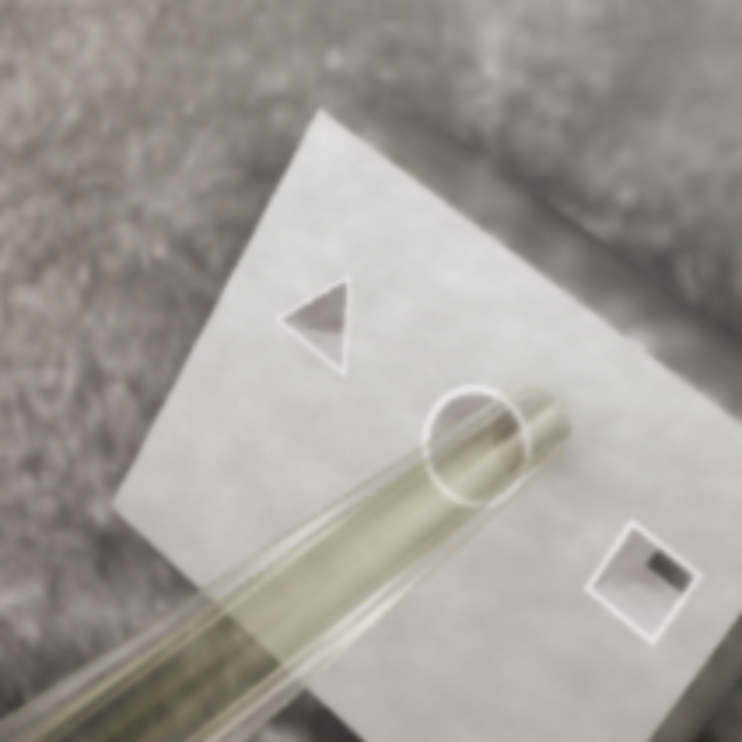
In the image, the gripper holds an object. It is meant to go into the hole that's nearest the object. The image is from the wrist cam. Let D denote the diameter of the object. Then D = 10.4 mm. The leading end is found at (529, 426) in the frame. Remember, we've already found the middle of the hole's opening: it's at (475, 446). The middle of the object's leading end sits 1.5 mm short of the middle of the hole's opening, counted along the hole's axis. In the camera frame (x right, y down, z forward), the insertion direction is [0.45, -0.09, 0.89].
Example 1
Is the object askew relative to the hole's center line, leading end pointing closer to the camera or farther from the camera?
farther
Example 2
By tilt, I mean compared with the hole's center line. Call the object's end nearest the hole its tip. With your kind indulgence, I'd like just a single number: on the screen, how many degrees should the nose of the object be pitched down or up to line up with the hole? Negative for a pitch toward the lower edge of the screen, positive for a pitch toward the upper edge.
-9°
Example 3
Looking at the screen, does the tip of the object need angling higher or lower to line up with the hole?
Lower
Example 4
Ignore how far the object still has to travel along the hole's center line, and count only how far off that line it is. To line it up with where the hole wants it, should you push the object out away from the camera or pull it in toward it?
Push out
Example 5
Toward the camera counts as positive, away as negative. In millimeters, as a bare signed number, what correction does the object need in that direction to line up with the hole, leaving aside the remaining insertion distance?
-8.6
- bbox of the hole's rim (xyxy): [428, 392, 524, 500]
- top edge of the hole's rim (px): (465, 393)
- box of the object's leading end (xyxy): [488, 384, 570, 467]
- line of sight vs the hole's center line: 29 degrees
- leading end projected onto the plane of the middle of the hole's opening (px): (534, 425)
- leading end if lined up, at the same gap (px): (470, 447)
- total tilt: 13 degrees
